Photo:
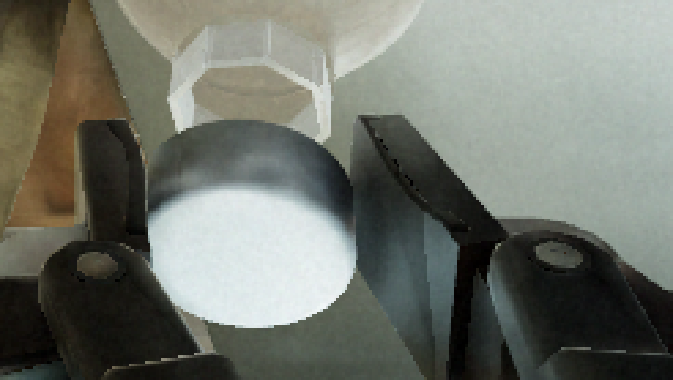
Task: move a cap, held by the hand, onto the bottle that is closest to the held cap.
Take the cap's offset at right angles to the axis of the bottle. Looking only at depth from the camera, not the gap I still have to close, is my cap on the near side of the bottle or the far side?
It's on the far side.

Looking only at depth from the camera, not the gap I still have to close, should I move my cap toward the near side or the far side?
Toward the near side.

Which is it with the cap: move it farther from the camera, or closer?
Move it closer to the camera, 2.8 mm.
